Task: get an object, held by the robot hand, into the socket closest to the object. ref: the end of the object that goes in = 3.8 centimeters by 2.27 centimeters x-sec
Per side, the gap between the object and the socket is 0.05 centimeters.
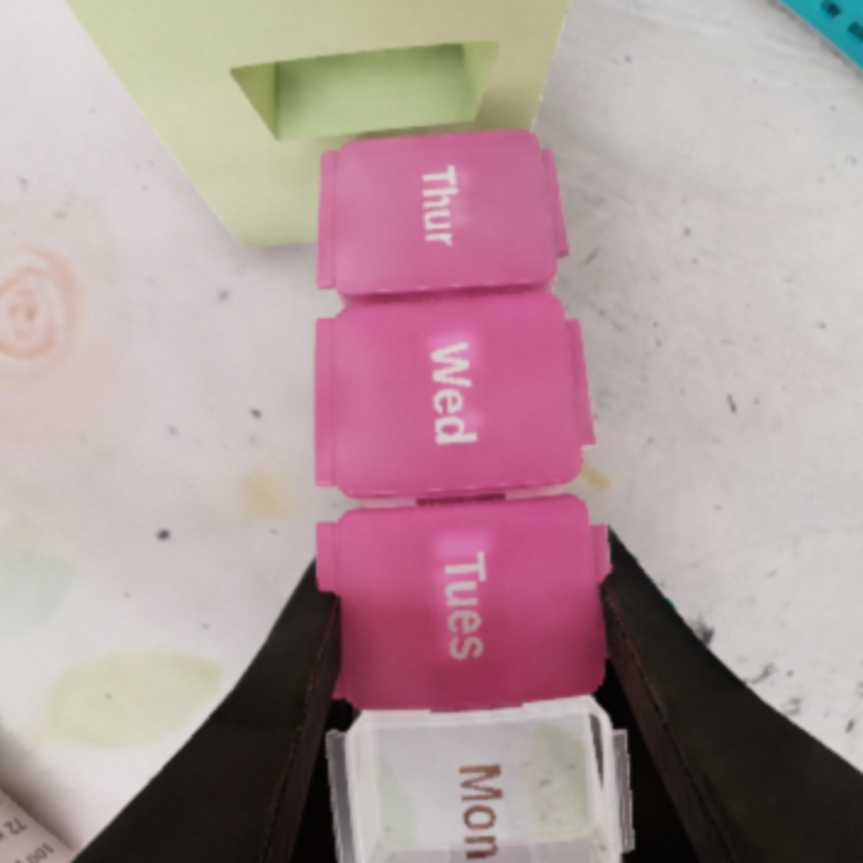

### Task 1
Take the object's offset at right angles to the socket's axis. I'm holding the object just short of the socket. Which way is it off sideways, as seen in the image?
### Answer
Right.
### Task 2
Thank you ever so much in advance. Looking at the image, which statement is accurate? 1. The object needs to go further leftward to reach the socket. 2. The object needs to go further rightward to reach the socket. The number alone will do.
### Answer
1
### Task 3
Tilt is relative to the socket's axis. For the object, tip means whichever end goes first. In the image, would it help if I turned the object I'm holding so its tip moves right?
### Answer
No
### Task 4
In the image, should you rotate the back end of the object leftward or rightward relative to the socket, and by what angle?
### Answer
Rightward, 4°
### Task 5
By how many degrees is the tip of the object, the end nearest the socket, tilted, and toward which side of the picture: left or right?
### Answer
4° to the right
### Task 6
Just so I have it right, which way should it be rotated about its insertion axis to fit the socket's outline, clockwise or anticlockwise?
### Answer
Clockwise
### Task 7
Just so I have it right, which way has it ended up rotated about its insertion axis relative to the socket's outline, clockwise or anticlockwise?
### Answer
Anticlockwise
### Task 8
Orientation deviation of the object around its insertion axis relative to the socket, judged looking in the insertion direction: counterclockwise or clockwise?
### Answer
counterclockwise
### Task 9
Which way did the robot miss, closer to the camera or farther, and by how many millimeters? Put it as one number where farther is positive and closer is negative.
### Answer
+19.3 mm
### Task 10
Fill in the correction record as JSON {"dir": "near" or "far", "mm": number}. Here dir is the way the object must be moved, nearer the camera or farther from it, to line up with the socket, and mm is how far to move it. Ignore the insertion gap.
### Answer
{"dir": "near", "mm": 19.3}
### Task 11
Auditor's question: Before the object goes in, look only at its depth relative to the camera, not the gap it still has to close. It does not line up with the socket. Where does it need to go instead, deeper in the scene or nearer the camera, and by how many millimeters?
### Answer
Nearer the camera, 19.3 mm
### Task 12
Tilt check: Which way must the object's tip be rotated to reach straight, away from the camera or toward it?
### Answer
The tip must be rotated 9° toward the camera.
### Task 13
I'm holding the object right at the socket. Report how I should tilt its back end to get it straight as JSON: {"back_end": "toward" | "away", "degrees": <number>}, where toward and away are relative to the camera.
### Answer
{"back_end": "away", "degrees": 9}
